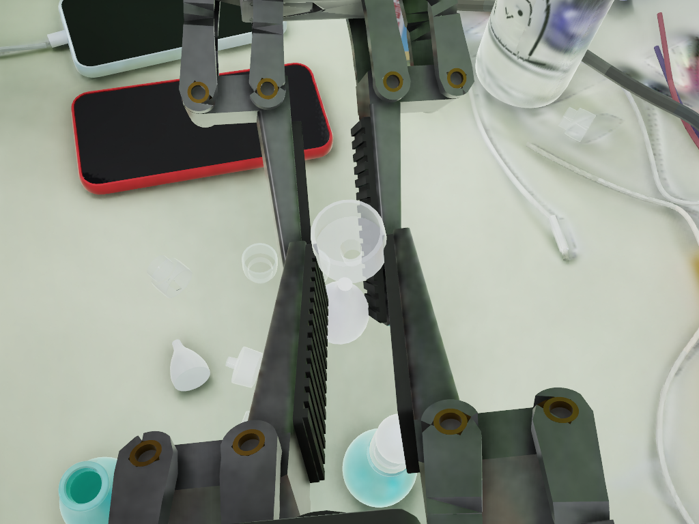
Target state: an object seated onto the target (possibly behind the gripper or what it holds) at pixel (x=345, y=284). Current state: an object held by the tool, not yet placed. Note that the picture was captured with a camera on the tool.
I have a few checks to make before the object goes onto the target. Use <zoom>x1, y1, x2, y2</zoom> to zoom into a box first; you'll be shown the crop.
<zoom>300, 190, 410, 300</zoom>
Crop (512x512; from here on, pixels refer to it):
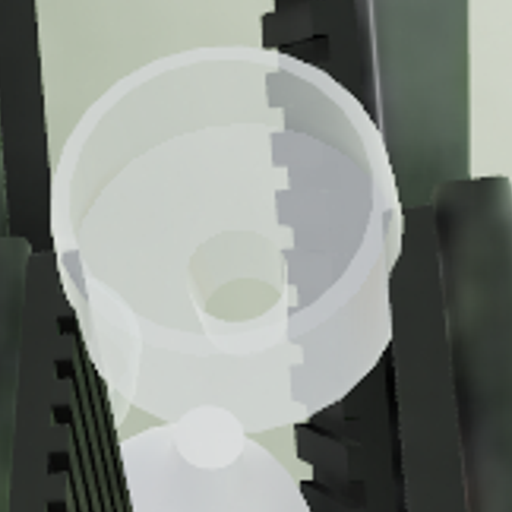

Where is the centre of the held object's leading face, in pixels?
[245, 316]

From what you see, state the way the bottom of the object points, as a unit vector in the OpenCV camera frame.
[0.08, 0.39, 0.91]

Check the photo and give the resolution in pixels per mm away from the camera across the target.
13.8

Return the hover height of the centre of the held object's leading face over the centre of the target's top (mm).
17

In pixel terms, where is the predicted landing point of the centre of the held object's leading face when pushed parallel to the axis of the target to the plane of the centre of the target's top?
[220, 439]

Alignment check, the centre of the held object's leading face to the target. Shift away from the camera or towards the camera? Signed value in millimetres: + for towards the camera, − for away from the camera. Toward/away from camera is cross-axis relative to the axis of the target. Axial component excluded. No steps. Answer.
0

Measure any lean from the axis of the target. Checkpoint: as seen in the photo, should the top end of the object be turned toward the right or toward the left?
right

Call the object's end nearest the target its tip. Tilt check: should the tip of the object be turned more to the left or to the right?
left

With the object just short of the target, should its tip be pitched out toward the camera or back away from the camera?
Out toward the camera

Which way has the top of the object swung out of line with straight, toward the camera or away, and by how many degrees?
Toward the camera, 6°
